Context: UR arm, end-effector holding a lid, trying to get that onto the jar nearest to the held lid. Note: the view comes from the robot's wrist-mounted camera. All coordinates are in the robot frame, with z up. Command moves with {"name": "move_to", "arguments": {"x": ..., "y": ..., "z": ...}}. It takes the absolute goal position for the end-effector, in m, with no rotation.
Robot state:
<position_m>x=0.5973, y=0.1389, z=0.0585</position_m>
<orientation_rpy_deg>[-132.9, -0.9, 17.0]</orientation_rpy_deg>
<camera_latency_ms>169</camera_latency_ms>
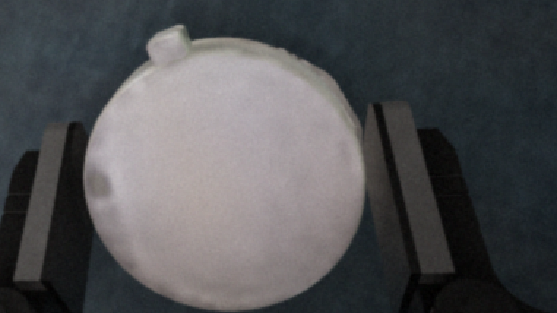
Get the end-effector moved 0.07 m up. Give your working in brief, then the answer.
Now at x=0.5973, y=0.1389, z=0.0585
Move by x=0.0000, y=0.0000, z=0.0700
x: 0.5973 + 0.0000 = 0.5973
y: 0.1389 + 0.0000 = 0.1389
z: 0.0585 + 0.0700 = 0.1285
Final answer: {"name": "move_to", "arguments": {"x": 0.5973, "y": 0.1389, "z": 0.1285}}
